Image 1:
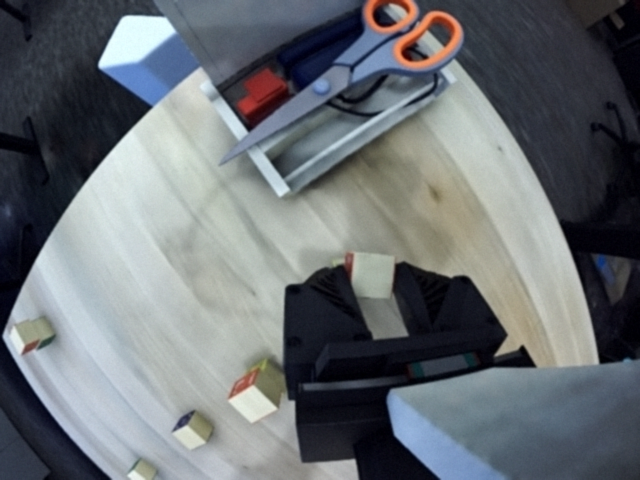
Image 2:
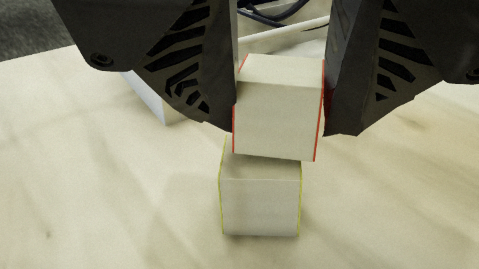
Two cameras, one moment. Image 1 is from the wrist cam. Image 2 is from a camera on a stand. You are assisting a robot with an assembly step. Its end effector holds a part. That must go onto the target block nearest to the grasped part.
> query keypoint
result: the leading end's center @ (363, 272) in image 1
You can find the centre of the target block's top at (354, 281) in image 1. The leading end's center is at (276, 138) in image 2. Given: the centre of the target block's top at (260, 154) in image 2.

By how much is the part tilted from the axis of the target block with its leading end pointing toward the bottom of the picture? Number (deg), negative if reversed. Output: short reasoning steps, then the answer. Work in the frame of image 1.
Leading end at (363, 272)
20 mm back along its center line: (369, 274)
If it were straight, that would be at (368, 277)
The difference has a component of 2.0 px toward the top of the picture
At about 1.41 px/mm, that's 2.0 / 1.41 = 1.4 mm
Its back end leans asin(1.4 / 20) = 4° that way, so its leading end points toward the bottom of the picture
So: 4
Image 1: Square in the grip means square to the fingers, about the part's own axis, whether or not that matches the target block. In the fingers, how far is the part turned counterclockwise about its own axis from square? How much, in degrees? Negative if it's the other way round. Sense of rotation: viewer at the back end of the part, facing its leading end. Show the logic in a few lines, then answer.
Across its leading end, its midline runs from (361, 290) to (365, 253)
Square in the fingers, that would run from (363, 290) to (363, 253)
So it's rolled about 6° clockwise
So: -6
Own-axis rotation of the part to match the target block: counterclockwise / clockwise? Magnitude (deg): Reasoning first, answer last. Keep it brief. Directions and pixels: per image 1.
Across its leading end, its midline runs from (361, 290) to (365, 253)
Matched to the target block, that would run from (363, 290) to (363, 253)
So it's rolled about 6° clockwise
So: Counterclockwise, 6°
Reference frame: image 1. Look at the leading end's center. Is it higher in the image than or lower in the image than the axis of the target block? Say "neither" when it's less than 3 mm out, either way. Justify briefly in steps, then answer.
Leading end at (363, 272), target block at (354, 281)
Gap along the axis ≈ 2.6 mm
Pushed straight on, it lands at (362, 271)
Its miss has a component of 9.6 px toward the top of the picture
Scale that way ≈ 1.26 px/mm
Offset = 9.6 / 1.26 = 7.6 mm
So: Higher
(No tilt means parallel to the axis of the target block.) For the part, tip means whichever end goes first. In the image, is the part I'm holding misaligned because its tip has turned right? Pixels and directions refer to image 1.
No
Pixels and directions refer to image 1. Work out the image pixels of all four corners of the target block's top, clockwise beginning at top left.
(335, 263), (374, 262), (373, 298), (335, 299)
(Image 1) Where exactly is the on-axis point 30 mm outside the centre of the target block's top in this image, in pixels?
(361, 290)
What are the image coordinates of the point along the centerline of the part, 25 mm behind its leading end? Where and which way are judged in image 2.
(281, 78)
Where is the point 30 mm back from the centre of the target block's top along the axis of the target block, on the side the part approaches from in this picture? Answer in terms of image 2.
(260, 84)
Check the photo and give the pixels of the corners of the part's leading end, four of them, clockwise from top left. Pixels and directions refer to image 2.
(245, 118), (316, 125), (314, 162), (231, 153)
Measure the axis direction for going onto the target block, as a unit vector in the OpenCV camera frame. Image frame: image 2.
[0.04, 0.83, 0.55]
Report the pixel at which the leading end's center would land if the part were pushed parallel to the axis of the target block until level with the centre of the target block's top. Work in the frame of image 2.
(276, 143)
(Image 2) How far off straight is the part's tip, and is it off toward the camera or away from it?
4°, toward the camera
